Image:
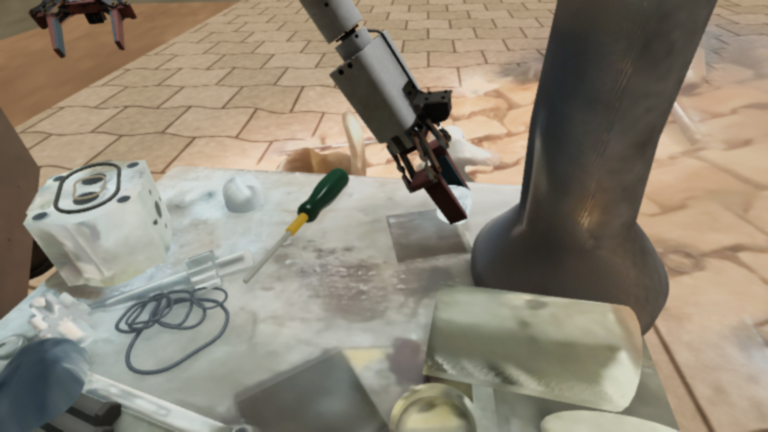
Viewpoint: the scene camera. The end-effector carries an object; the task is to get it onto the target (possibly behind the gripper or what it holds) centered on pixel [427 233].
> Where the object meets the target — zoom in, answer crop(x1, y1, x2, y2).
crop(350, 90, 590, 330)
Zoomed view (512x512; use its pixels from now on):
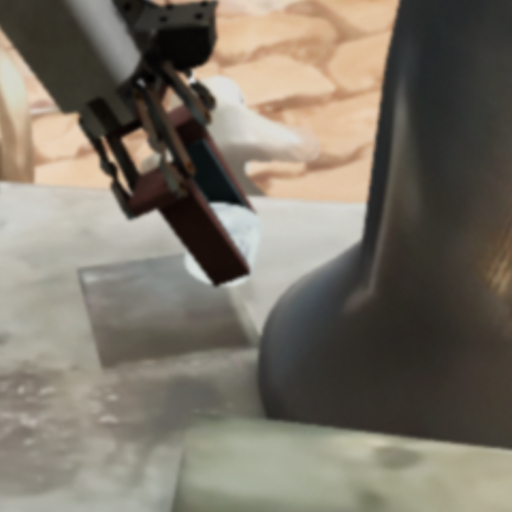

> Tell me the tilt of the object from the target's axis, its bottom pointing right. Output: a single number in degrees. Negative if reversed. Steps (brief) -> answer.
Bottom at [219, 263]
20 mm back along its center line: [224, 234]
If it were straight, that would be at [222, 233]
The difference has a component of 2.5 px right
At about 1.91 px/mm, that's 2.5 / 1.91 = 1.3 mm
Its back end leans asin(1.3 / 20) = 4° that way, so its bottom points left
=> -4

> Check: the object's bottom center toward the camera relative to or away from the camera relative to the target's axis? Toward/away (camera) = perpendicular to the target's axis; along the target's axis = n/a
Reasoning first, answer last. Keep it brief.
Bottom at [219, 263], target at [164, 305]
Gap along the axis ≈ 9.7 mm
Pushed straight on, it lands at [218, 277]
Its miss has a component of 31.2 px away from the camera
Scale that way ≈ 1.16 px/mm
Offset = 31.2 / 1.16 = 26.9 mm
=> away
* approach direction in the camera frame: [0.03, 0.79, 0.61]
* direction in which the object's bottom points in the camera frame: [-0.03, 0.79, 0.62]
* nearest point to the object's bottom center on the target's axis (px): [165, 291]
